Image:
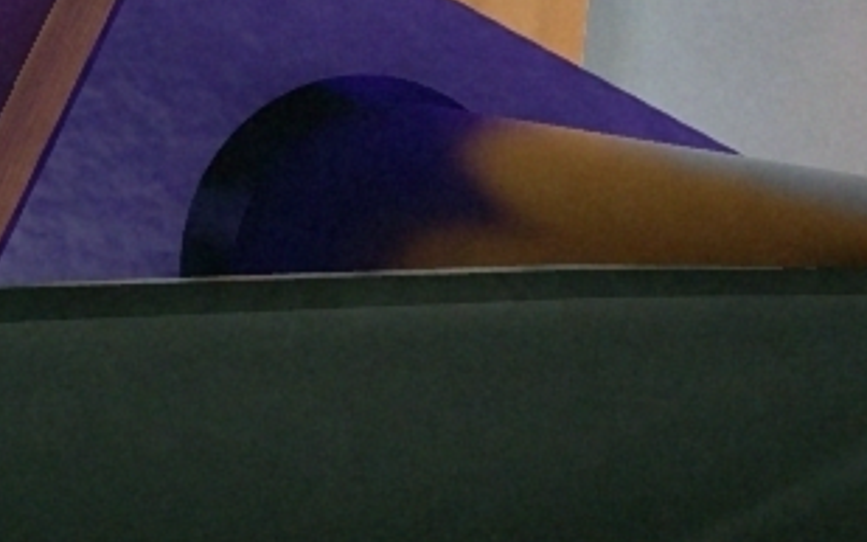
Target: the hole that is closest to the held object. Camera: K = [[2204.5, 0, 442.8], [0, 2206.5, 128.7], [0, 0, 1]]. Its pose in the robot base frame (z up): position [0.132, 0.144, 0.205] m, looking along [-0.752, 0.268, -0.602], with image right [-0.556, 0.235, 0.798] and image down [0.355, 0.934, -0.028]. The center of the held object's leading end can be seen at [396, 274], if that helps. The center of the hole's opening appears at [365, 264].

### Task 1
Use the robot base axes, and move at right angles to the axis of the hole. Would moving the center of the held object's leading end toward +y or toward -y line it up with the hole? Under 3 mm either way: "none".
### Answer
none
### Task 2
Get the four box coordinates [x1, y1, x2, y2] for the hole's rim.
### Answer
[180, 74, 540, 453]
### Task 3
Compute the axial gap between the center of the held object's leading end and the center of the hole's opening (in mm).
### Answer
2.7
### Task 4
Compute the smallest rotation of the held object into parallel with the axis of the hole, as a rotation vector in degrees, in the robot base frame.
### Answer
[2, -3, -2]
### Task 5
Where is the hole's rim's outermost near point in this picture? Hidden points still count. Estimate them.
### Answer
[183, 231]
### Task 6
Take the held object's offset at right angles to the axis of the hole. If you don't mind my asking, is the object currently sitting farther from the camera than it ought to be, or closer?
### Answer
farther
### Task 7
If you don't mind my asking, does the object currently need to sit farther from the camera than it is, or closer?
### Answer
closer
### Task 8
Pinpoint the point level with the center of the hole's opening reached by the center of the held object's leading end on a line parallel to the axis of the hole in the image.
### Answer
[387, 273]
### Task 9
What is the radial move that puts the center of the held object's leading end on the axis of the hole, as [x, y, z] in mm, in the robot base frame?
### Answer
[1.5, -1.6, -1.2]
